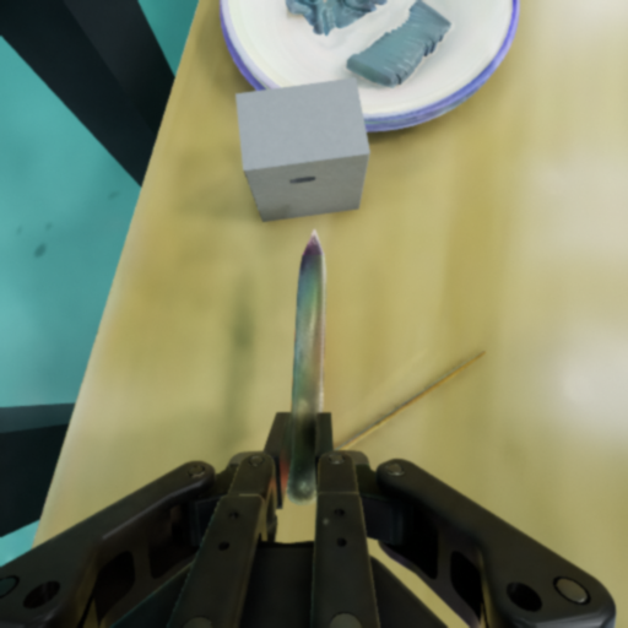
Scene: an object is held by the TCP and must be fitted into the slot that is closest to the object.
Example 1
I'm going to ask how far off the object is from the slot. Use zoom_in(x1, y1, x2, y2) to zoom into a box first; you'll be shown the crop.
zoom_in(200, 140, 440, 380)
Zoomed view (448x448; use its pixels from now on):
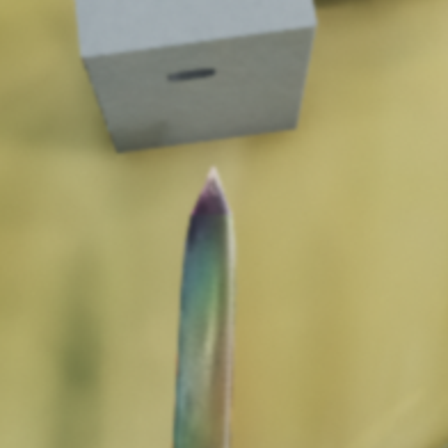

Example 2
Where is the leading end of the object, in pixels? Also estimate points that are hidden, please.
(213, 166)

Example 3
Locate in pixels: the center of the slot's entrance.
(190, 75)

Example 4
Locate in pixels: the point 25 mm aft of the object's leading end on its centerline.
(209, 248)

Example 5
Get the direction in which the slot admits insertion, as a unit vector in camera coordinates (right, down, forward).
[-0.13, -0.97, 0.21]

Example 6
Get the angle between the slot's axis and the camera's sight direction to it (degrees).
57

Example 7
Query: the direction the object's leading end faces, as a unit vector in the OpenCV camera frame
[0.04, -0.97, 0.22]

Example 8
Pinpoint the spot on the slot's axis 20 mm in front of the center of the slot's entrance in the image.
(199, 134)

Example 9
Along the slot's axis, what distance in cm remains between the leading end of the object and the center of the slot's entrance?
3.27 cm

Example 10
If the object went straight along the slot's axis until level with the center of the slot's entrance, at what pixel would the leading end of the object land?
(199, 65)

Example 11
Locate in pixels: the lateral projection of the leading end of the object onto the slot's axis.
(204, 174)

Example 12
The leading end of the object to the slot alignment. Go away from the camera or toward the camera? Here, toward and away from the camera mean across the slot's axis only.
away

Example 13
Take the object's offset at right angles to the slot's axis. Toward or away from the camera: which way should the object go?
Away from the camera

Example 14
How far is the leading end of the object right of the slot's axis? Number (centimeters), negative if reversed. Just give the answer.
0.29

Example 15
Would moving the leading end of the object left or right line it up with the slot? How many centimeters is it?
0.29 cm left

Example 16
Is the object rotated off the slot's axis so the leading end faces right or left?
right

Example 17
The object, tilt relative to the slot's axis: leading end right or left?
right

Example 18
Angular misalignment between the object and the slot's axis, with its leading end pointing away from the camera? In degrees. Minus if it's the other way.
1
